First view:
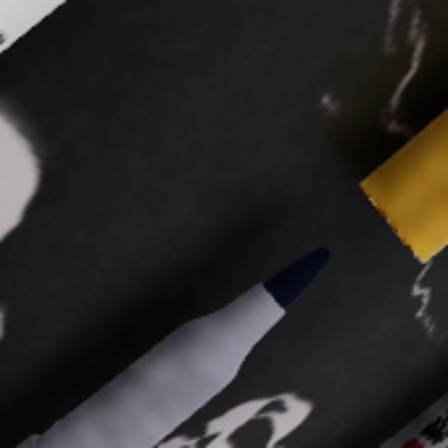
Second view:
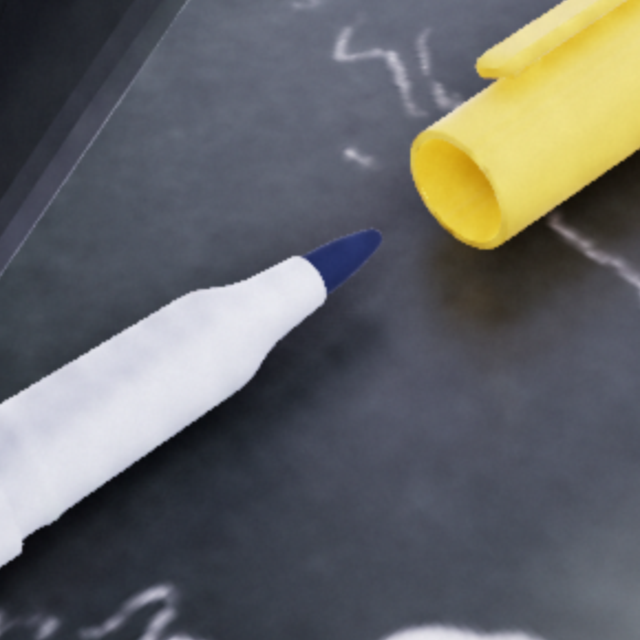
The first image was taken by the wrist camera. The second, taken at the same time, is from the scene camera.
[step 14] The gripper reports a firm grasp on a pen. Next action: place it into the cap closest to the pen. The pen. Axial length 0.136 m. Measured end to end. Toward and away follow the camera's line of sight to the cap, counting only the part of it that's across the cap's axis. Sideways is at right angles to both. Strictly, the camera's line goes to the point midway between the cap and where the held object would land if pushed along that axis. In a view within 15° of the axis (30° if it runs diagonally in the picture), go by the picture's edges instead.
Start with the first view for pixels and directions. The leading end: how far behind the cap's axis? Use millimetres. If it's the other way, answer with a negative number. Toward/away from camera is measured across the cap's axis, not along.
-1

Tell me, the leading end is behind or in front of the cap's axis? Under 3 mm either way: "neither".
neither

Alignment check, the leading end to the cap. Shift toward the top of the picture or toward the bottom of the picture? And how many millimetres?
2 mm down

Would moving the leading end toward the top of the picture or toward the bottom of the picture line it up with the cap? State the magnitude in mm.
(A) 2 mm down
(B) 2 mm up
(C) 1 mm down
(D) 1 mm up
A

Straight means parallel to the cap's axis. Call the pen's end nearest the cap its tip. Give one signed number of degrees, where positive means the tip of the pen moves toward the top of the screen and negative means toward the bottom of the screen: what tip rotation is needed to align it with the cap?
-2.5

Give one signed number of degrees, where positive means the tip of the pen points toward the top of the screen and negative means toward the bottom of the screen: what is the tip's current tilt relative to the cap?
2.5

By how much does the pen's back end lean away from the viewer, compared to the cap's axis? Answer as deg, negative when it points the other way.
-1.1
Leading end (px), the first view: (328, 250)
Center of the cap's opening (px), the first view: (390, 224)
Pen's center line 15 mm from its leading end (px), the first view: (218, 342)
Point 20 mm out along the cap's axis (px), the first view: (240, 341)
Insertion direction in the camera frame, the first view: [0.78, -0.63, -0.02]
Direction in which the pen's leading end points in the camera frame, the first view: [0.76, -0.65, 0.01]
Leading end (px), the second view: (379, 233)
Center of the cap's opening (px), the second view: (456, 191)
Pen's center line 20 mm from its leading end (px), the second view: (180, 362)
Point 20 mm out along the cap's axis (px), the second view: (265, 323)
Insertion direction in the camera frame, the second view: [0.76, -0.47, 0.44]
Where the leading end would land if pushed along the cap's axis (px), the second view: (440, 192)
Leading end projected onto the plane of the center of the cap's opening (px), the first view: (379, 209)
